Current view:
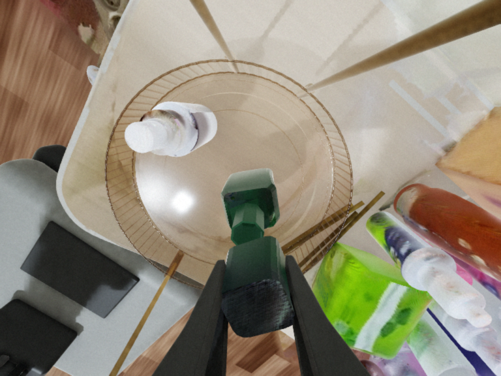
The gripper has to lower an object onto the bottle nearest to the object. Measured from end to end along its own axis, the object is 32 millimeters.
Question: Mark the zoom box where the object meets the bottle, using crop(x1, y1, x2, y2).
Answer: crop(170, 180, 350, 360)
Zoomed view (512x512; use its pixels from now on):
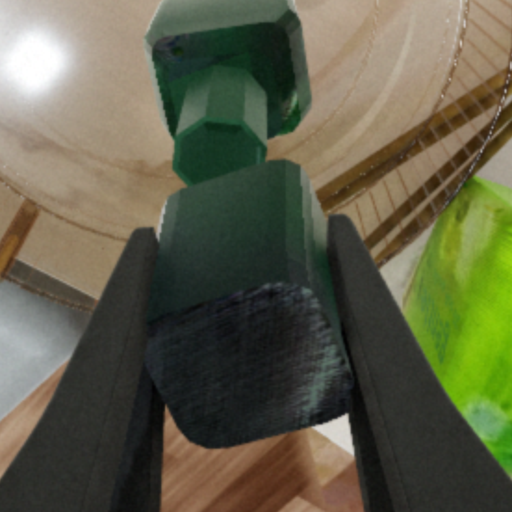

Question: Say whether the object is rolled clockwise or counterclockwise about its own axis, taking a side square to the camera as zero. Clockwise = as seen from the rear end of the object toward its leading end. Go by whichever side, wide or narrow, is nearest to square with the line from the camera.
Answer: Counterclockwise

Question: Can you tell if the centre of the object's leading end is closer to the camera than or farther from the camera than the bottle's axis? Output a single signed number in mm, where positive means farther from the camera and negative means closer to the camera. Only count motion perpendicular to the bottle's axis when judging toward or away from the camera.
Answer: -0.8

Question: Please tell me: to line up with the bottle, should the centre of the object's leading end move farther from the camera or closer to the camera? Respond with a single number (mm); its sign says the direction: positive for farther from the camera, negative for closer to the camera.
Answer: 0.8

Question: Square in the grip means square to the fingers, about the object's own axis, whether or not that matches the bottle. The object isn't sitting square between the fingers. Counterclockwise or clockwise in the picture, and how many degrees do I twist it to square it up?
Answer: Clockwise, 16°

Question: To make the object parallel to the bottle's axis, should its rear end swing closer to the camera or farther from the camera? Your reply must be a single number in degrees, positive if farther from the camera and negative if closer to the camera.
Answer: 4

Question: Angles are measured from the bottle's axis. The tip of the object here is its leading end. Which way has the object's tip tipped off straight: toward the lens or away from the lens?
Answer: Away from the lens, by 4°.

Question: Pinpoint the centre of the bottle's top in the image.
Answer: [219, 158]

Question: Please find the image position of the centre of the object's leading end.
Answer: [250, 236]

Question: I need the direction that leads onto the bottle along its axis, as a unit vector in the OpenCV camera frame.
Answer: [0.05, -0.34, 0.94]

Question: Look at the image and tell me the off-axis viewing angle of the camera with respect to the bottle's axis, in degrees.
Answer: 33°

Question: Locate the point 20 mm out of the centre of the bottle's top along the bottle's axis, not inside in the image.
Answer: [213, 211]

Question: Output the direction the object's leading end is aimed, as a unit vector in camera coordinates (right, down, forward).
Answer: [0.05, -0.27, 0.96]

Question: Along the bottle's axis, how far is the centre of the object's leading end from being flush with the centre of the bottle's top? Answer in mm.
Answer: 28.2 mm

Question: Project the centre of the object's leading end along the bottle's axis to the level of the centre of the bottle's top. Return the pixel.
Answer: [252, 158]

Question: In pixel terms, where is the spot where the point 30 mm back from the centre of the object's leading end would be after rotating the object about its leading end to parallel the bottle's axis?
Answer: [248, 369]
